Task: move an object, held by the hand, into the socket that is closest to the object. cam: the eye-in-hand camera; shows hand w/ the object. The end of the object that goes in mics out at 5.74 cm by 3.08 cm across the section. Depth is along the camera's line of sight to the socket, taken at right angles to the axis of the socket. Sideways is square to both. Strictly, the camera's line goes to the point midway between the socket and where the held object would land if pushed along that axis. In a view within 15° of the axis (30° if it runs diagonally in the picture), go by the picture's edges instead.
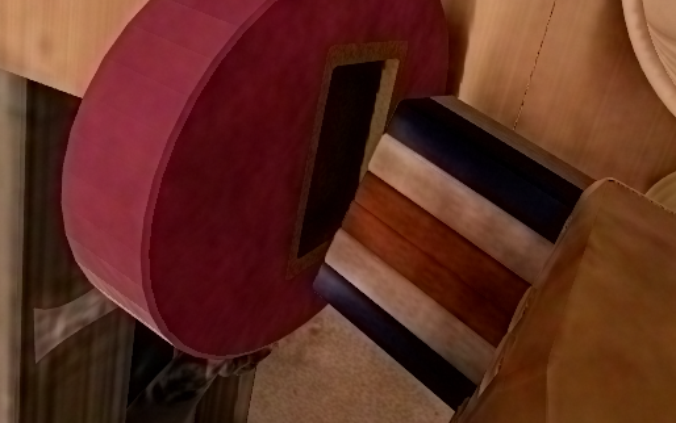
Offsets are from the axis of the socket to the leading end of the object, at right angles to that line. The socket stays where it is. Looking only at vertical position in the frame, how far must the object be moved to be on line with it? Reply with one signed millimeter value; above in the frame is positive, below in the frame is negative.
+4.0 mm
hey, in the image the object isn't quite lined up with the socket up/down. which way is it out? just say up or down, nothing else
down
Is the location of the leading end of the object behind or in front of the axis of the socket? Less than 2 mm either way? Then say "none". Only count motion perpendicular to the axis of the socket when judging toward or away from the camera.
in front
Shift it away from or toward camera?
Away
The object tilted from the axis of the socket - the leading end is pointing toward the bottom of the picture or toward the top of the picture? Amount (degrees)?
up, 9 degrees
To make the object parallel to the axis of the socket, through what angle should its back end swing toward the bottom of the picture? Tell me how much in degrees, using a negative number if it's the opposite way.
-9
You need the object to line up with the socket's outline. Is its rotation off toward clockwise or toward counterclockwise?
It's off toward clockwise.
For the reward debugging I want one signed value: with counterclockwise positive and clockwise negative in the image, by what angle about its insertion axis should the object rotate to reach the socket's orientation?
6°
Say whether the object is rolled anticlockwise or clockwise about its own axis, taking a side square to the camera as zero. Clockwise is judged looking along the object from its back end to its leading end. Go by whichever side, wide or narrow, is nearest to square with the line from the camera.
anticlockwise
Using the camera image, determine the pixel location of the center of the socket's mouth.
(350, 153)
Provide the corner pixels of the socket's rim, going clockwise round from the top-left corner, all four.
(332, 66), (400, 57), (363, 217), (295, 260)
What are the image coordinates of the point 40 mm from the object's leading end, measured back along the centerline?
(504, 271)
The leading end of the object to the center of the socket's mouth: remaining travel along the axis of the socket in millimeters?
17.8 mm
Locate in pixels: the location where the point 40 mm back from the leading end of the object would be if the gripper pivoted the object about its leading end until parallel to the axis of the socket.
(516, 247)
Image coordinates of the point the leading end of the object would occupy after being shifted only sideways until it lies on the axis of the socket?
(399, 176)
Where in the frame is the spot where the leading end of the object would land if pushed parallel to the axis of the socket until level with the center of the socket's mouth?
(333, 160)
